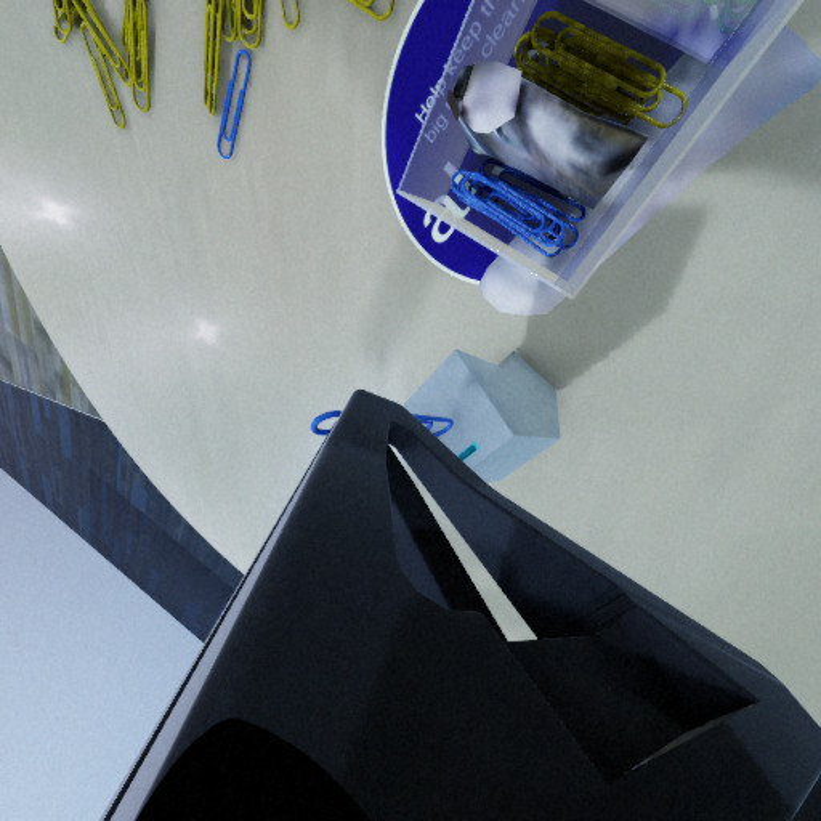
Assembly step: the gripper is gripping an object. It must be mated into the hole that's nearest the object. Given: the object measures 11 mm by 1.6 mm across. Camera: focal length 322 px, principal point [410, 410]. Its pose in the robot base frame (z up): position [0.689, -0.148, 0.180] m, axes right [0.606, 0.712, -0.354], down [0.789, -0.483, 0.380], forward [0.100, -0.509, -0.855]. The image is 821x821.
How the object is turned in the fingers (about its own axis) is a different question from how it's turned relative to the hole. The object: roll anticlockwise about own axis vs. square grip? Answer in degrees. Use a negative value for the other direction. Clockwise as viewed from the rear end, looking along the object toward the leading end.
-12

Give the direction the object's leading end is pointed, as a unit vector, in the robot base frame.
[0.55, 0.08, -0.83]

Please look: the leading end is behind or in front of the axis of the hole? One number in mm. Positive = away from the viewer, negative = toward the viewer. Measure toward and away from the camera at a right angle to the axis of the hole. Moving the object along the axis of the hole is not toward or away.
4

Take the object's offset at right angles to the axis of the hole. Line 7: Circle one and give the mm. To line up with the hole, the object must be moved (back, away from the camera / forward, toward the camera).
Forward, toward the camera, 4 mm

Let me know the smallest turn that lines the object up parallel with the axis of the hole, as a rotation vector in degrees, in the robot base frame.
[0, -1, 0]

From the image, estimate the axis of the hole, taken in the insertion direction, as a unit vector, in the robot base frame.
[0.56, 0.07, -0.83]

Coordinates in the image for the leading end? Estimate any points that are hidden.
[448, 428]

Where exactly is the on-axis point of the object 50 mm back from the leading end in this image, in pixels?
[316, 420]

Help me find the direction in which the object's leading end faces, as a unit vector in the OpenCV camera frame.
[0.68, 0.08, 0.73]

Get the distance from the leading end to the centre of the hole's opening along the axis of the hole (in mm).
3 mm

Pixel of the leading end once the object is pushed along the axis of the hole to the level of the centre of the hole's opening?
[452, 429]
